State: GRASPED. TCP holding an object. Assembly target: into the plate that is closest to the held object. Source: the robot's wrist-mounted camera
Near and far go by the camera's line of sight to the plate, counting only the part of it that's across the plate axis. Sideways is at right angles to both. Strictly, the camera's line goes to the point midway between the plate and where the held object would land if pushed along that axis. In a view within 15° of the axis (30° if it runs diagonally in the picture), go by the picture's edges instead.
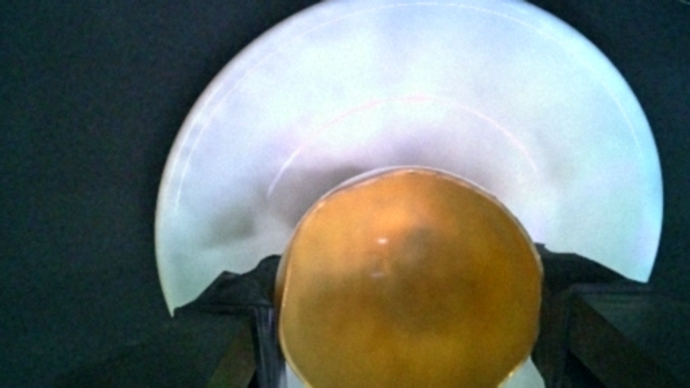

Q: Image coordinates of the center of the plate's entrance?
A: [413, 246]
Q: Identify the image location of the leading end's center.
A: [382, 255]
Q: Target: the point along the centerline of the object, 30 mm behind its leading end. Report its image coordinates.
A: [412, 307]
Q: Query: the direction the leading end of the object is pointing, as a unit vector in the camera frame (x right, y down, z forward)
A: [-0.12, -0.20, 0.97]
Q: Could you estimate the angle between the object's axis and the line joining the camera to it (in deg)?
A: 18.4 degrees
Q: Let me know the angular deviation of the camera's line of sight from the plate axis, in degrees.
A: 28.3 degrees
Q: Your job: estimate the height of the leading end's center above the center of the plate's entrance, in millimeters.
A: 0.3 mm
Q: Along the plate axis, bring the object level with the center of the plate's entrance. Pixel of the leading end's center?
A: [381, 254]
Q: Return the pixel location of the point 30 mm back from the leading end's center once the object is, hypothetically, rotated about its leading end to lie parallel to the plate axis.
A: [411, 339]
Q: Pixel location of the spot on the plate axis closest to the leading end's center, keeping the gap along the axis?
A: [414, 247]
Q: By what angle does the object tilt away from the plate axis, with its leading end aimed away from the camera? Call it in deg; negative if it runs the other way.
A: 9.9
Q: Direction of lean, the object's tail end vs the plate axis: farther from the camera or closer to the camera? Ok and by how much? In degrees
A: Closer, 9.9 degrees
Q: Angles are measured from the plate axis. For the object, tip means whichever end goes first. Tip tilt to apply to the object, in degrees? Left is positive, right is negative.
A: -4.0°
